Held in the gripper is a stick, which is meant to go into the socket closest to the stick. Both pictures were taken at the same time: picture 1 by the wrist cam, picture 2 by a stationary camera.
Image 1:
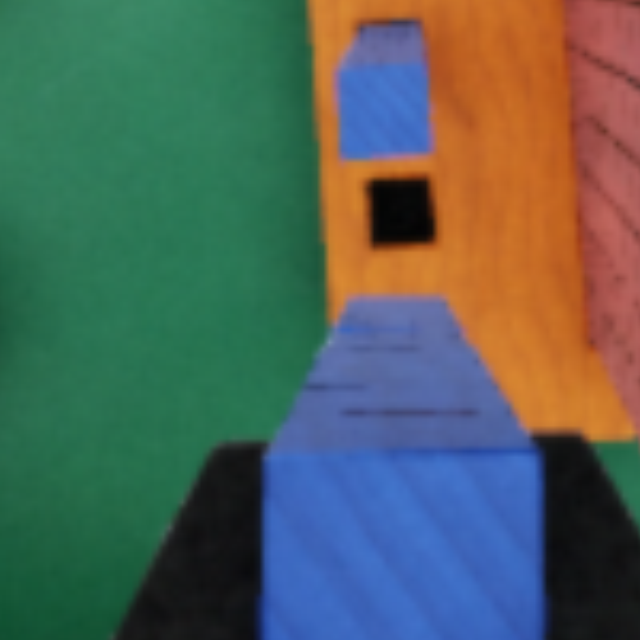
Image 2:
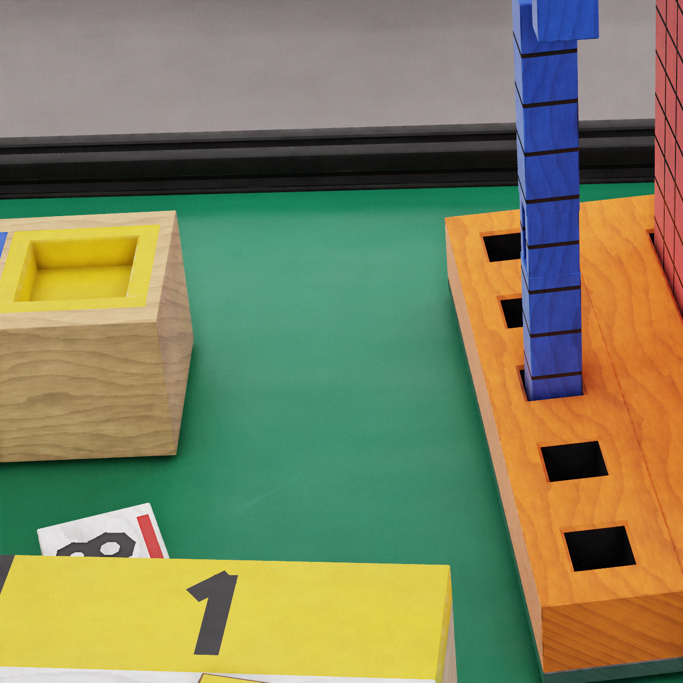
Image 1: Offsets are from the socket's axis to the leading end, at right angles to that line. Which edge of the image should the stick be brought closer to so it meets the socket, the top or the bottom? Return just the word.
bottom

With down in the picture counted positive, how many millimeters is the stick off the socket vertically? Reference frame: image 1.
-2.8 mm

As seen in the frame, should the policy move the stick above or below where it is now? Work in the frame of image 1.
Below

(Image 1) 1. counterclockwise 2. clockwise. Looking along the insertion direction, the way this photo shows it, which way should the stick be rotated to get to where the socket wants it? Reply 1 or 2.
1

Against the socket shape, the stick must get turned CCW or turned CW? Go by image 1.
CCW

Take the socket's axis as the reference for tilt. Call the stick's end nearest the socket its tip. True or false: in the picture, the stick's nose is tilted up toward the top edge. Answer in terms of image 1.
False

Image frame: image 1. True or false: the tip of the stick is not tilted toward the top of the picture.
True
